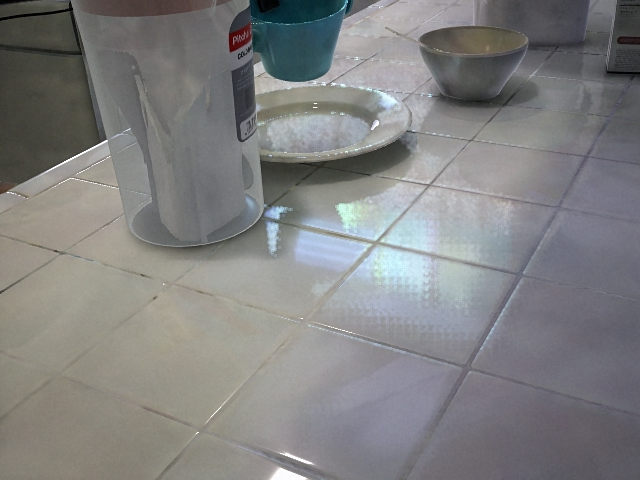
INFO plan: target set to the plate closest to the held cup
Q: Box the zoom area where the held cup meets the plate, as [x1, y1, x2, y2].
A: [130, 0, 460, 330]
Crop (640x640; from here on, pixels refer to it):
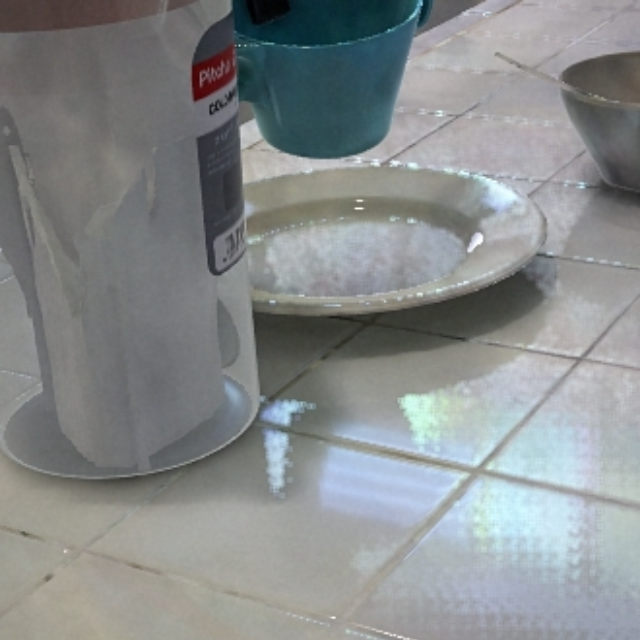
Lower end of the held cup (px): [326, 129]
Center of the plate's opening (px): [346, 227]
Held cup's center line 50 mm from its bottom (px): [322, 33]
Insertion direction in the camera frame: [0.06, 0.87, 0.49]
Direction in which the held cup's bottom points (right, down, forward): [0.02, 0.78, 0.63]
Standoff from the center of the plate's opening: 55 mm
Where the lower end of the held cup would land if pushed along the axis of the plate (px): [334, 233]
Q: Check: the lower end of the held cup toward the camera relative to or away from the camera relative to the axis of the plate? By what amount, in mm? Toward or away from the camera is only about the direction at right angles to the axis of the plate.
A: Hard to tell from this view: probably between 12 mm toward and 0 mm. I'd look again from closer, or from another side.
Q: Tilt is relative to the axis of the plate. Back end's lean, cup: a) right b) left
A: a
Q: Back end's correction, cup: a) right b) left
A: b
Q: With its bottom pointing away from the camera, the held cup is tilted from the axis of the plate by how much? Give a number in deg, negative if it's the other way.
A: 10
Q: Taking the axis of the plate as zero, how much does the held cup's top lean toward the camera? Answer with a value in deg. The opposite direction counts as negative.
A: 10
